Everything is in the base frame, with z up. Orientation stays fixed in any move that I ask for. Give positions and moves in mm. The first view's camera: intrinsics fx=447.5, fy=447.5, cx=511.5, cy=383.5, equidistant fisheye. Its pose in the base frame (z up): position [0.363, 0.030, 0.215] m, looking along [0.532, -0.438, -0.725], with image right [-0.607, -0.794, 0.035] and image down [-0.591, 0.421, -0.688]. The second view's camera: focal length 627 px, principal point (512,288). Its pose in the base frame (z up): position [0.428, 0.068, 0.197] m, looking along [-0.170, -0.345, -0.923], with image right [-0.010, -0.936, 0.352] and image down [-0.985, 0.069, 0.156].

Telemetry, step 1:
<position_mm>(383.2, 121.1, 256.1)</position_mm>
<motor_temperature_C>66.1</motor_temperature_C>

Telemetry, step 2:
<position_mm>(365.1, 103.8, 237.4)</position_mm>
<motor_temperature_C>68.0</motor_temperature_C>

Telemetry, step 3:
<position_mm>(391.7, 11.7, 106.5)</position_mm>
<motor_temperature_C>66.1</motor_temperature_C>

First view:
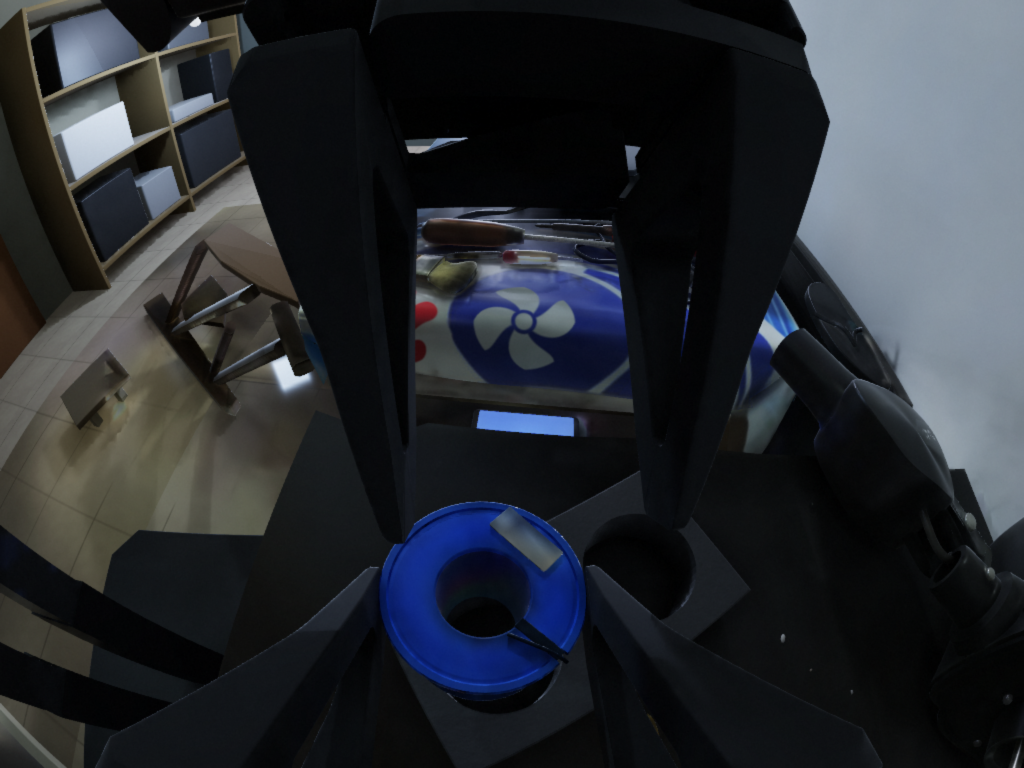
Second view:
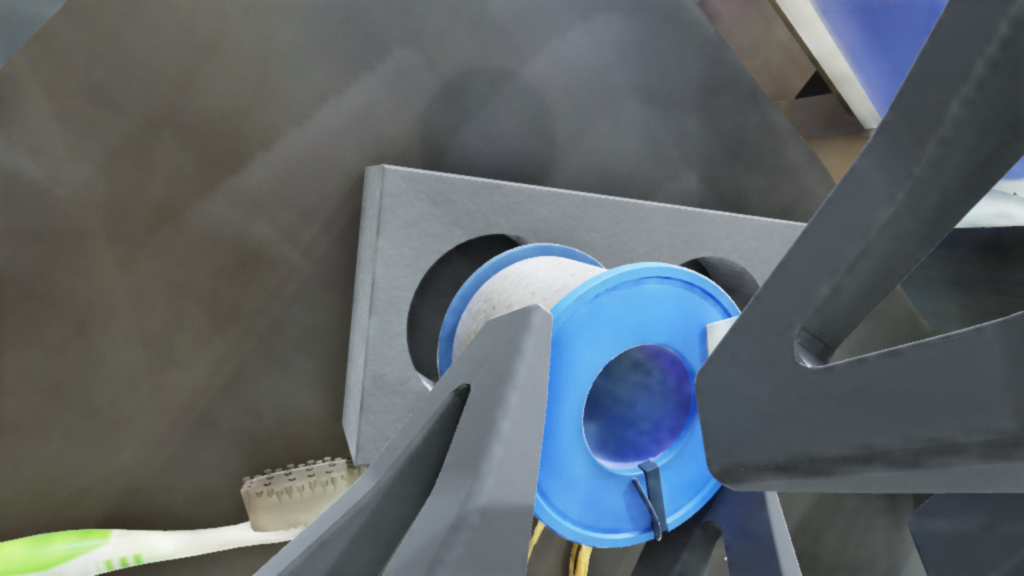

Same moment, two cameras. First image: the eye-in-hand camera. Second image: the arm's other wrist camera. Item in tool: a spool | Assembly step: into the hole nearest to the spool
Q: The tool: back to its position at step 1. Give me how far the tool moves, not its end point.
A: (-8.5, 109.4, 149.6)

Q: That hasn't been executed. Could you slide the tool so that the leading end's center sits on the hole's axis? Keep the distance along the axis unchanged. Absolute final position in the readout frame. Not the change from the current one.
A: (388.2, 8.1, 106.5)
